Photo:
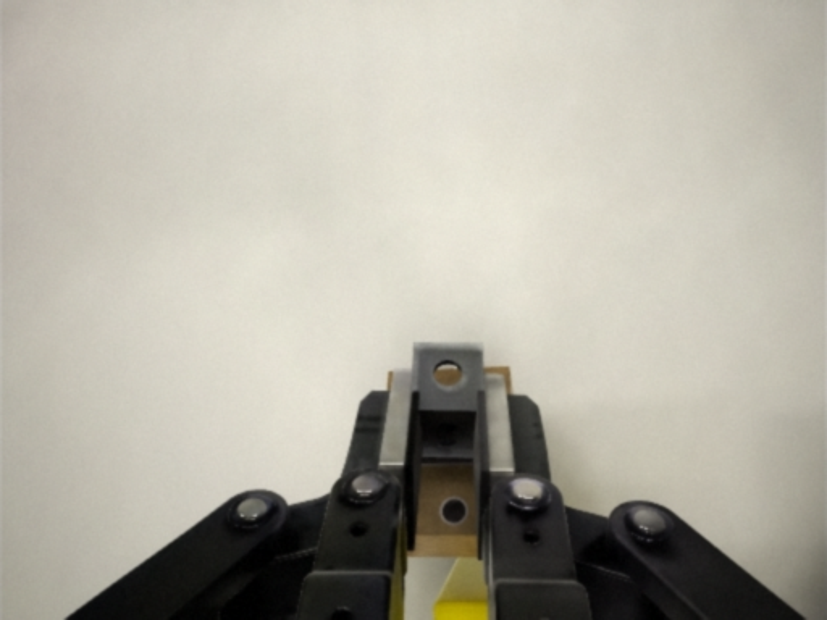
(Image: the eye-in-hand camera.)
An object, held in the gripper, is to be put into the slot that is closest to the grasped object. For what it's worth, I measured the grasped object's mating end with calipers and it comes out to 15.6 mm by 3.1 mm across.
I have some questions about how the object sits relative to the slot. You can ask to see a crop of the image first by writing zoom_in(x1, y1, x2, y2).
zoom_in(370, 350, 550, 530)
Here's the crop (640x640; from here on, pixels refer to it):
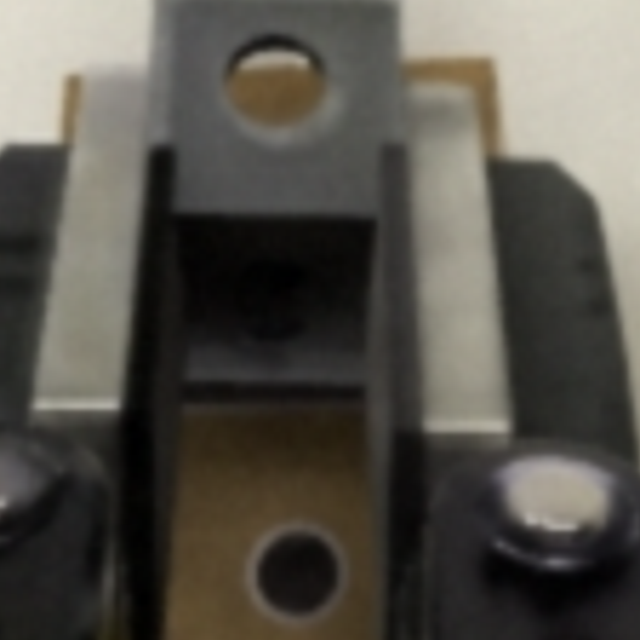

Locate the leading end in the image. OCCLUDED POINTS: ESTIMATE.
[274, 361]

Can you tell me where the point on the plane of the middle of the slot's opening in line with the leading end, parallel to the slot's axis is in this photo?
[279, 374]

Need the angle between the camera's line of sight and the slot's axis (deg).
23

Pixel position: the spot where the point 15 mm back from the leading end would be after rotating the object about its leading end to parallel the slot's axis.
[239, 273]

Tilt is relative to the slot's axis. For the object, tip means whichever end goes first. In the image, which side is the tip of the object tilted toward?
Left

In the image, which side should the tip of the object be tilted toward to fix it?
Right

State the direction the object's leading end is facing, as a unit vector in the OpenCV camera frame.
[0.04, 0.55, 0.83]

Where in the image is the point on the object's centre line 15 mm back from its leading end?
[274, 271]

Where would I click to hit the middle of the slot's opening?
[302, 363]

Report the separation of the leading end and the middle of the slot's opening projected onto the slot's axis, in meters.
0.0025
